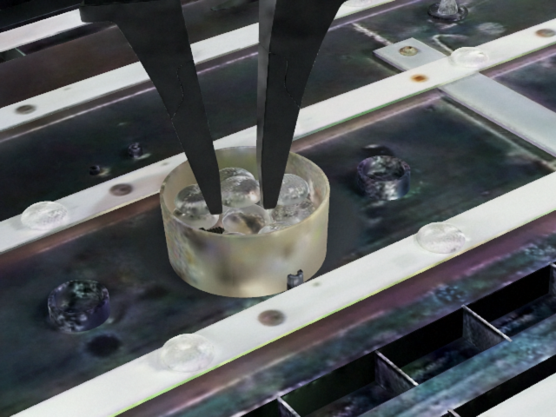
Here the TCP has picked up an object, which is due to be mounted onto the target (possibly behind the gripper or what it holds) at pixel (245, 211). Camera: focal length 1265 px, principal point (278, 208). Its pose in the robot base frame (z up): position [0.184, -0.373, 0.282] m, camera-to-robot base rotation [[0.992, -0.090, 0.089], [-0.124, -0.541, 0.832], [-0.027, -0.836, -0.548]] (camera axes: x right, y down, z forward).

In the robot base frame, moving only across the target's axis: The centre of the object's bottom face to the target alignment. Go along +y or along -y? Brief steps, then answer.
Move right ≈ 1.8 mm, along [1.00, -0.07, 0.00]
Move farther from the camera ≈ -3.2 mm, along [0.07, 1.00, 0.00]
y: 1.8 × -0.07 + -3.2 × 1.0 = -3.3 mm
Answer: -y
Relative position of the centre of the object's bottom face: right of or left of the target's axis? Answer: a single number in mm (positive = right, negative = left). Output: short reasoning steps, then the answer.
Lower end at (239, 195), target at (245, 211)
Gap along the axis ≈ 4.3 mm
Pushed straight on, it lands at (239, 206)
Its miss has a component of 5.6 px left
Scale that way ≈ 3.06 px/mm
Offset = 5.6 / 3.06 = 1.8 mm
Answer: -1.8
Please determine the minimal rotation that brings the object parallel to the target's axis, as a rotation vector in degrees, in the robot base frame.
[0, 1, 0]
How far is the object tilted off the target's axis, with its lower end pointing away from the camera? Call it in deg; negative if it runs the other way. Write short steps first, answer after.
If it were straight, the object would be seen about 57° from end-on
It's seen about 57° from end-on
Its top leans 57 - 57 = 0°
Answer: 0
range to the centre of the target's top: 41.2 cm
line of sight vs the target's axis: 57°
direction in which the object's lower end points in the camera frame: [0.04, 0.83, 0.55]
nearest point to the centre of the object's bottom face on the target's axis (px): (245, 200)
